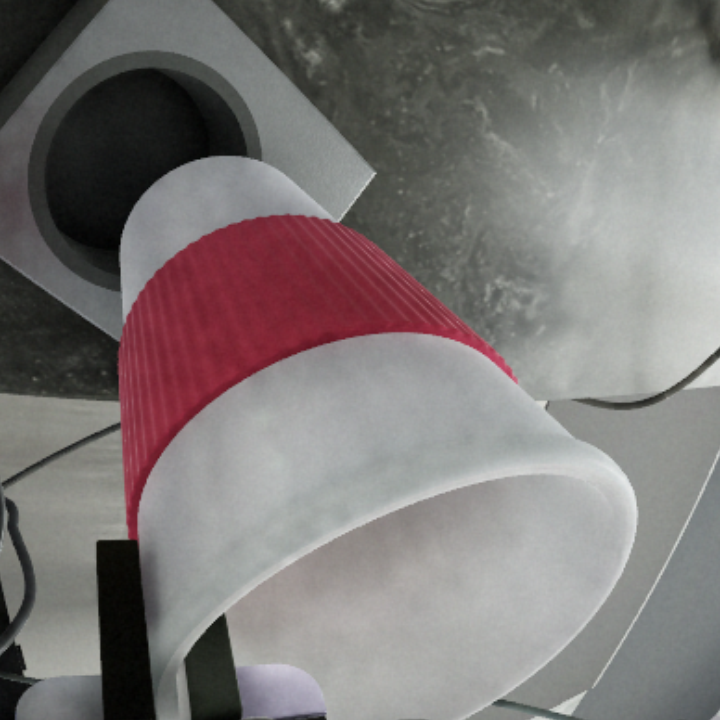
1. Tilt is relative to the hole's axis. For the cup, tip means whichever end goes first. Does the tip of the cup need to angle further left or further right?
Further left
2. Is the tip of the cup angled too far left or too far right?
Too far right
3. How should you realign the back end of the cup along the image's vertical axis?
Tilt it up
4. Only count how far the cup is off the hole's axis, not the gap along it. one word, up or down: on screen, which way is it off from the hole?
down
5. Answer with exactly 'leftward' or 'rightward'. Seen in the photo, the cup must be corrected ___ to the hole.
leftward
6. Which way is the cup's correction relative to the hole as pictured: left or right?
Left
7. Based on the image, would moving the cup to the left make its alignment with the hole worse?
No
